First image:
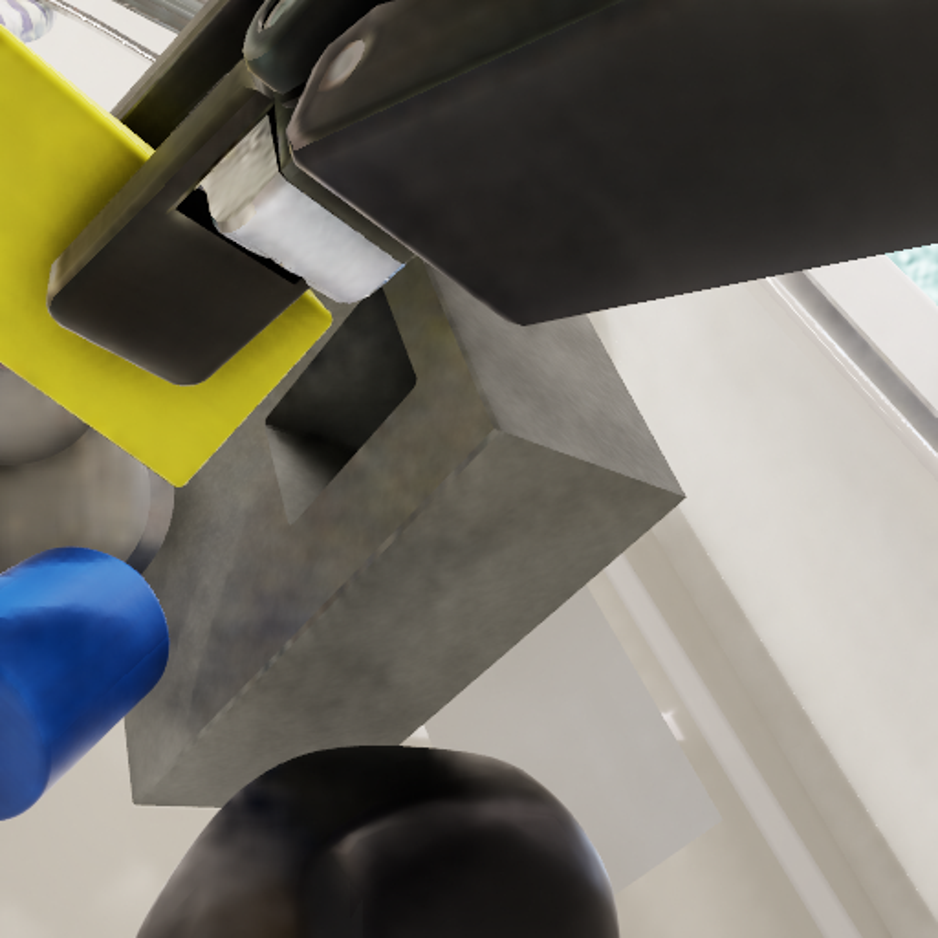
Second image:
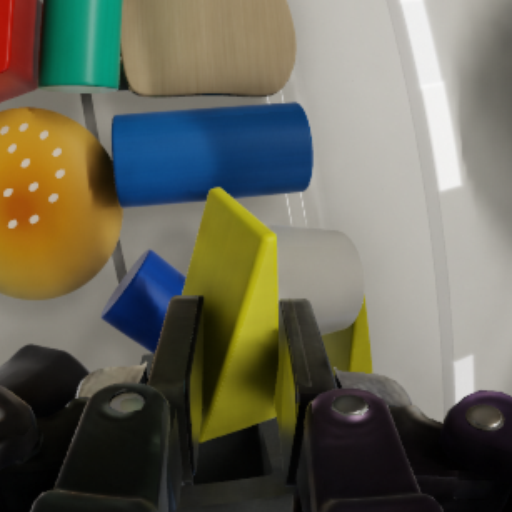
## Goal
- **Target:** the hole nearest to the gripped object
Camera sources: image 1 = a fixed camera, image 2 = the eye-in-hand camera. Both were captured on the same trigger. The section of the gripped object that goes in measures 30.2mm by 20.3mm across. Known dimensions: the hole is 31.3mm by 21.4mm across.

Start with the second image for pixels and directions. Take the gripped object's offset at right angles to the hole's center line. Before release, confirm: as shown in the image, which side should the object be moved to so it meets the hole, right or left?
Left

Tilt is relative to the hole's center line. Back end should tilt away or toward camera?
away

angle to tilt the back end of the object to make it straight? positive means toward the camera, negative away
-16°

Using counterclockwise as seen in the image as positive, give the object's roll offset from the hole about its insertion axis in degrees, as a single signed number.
16

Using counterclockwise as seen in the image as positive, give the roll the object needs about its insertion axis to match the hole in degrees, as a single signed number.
-16
